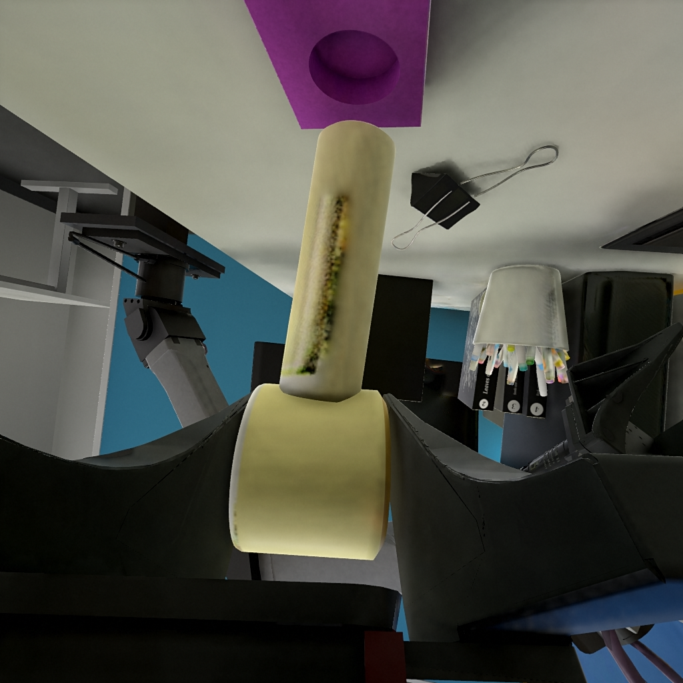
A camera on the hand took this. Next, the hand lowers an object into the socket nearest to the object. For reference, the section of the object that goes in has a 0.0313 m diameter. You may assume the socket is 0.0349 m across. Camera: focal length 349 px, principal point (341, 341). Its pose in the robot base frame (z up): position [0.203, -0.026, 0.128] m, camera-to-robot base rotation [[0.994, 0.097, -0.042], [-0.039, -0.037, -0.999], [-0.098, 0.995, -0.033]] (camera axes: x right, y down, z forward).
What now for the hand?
Move the object 3.3 mm left and 4.4 mm to the near side. Then guide it straight in.
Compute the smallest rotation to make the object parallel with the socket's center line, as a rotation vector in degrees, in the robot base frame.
[0, 0, 0]
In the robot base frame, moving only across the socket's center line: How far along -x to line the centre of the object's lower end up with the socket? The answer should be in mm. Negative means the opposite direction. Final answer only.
3.0
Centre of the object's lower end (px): (355, 142)
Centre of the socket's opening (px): (354, 72)
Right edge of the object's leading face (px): (392, 146)
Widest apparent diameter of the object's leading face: 74 px
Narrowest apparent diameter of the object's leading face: 45 px
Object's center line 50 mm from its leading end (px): (342, 267)
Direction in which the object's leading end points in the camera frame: [0.10, -0.99, 0.03]
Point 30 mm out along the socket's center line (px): (346, 148)
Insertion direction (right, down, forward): [0.10, -0.99, 0.03]
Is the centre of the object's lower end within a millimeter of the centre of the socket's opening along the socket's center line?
No
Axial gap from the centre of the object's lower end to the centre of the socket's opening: 24.4 mm
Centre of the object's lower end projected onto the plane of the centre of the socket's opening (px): (361, 81)
